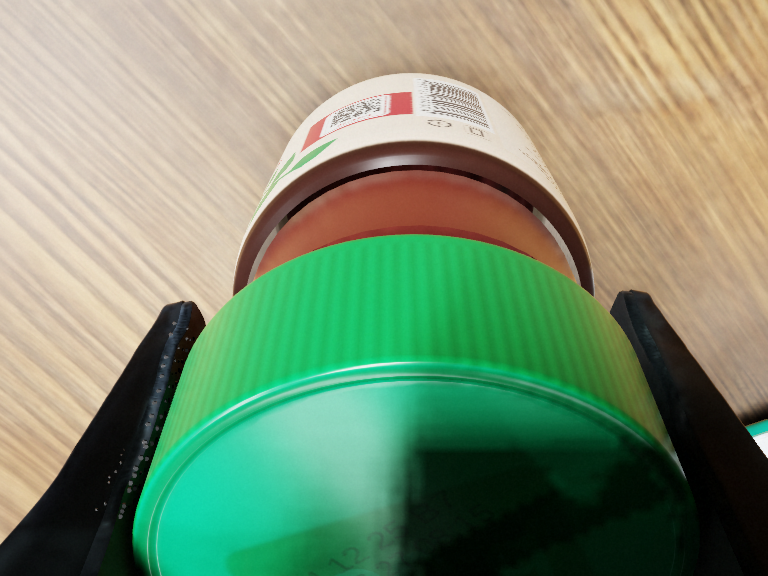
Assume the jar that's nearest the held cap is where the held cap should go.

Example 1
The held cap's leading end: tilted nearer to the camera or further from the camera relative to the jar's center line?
Nearer
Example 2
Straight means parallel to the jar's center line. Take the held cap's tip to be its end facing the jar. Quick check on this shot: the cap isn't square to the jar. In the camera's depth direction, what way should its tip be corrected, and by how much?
Away from the camera, 4°
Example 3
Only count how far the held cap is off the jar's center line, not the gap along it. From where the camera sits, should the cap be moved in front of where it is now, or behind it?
in front
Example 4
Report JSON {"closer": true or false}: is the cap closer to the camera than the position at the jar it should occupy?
{"closer": false}
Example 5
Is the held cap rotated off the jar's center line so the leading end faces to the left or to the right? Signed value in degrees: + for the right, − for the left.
0
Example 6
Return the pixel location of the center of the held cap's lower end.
(410, 435)
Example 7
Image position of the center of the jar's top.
(414, 398)
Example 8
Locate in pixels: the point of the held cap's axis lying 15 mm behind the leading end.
(412, 518)
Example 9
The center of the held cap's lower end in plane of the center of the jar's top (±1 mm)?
No
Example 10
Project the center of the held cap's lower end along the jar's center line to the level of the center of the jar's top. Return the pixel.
(409, 402)
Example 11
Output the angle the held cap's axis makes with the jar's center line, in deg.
4
